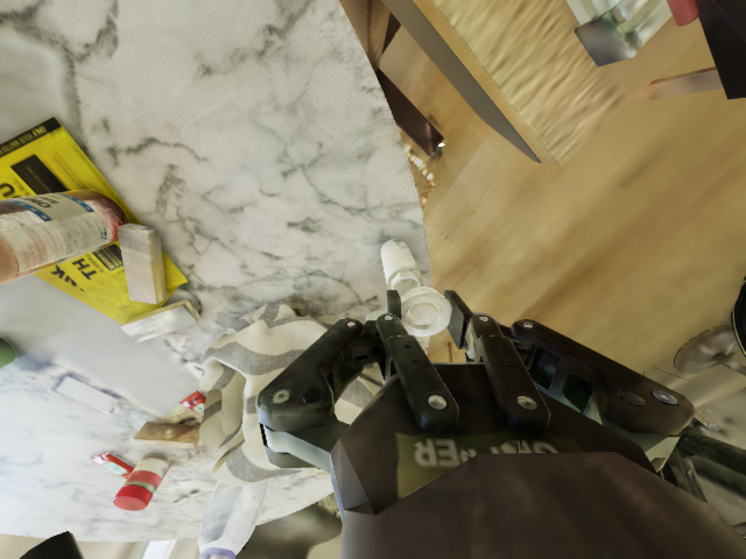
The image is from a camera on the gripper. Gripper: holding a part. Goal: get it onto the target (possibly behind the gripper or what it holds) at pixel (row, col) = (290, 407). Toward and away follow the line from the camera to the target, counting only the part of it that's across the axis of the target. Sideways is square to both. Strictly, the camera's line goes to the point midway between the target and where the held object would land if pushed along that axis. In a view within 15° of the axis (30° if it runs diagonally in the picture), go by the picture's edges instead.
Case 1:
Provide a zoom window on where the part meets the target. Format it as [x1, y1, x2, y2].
[360, 240, 480, 360]
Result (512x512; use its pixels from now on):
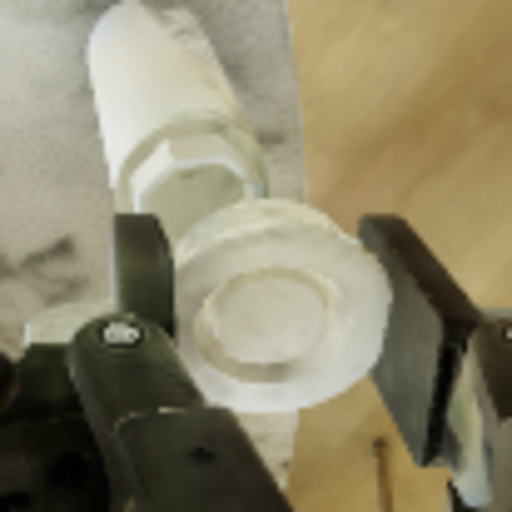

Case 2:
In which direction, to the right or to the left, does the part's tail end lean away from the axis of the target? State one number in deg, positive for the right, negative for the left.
-5
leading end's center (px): (259, 274)
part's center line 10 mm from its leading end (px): (269, 317)
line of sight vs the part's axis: 39 deg
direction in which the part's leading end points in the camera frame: [0.01, -0.54, 0.84]
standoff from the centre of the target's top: 21.9 mm
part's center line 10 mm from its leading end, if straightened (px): (274, 311)
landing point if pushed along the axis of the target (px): (232, 205)
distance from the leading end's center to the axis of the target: 5.6 mm
